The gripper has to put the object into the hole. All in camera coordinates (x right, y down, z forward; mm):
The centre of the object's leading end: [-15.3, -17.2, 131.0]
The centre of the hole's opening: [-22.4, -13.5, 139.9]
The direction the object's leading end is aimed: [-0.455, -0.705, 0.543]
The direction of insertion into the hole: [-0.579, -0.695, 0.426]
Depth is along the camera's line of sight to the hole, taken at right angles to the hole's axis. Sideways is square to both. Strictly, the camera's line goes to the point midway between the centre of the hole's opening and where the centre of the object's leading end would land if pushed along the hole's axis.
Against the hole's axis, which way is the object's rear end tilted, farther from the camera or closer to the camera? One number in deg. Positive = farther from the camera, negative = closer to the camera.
-8
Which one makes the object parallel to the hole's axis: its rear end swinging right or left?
right
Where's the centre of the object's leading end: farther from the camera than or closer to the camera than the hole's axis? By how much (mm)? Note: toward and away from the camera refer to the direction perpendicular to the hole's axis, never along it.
closer, 7.7 mm
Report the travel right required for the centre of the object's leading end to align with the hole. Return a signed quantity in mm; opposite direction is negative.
-7.5
